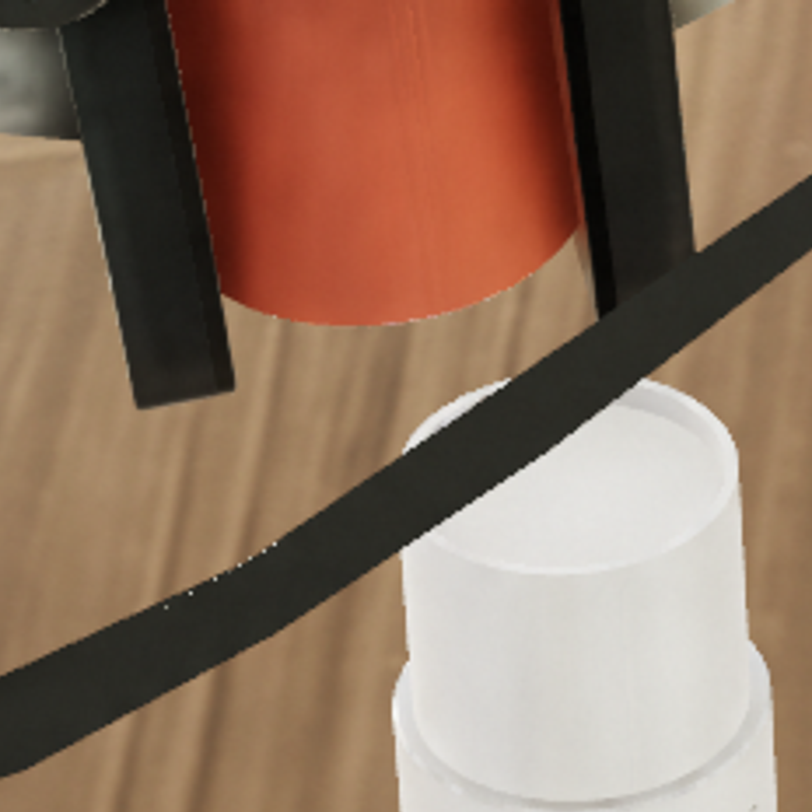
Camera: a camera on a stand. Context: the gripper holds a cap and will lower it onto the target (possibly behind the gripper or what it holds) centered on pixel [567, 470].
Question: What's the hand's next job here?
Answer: Swing the cap's top 3° to the right, pivoting on its bottom. Move the cap 10.7 mm to the right and 7.6 mm away from the viewer. Then guide it straight on.

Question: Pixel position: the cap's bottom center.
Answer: [384, 205]

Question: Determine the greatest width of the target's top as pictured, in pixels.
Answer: 343 px

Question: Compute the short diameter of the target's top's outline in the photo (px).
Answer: 202 px

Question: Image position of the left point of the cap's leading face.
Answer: [177, 229]

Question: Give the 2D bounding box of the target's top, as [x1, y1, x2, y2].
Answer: [397, 370, 737, 574]

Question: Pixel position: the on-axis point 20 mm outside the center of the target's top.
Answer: [550, 225]

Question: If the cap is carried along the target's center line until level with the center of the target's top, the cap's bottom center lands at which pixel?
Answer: [413, 550]
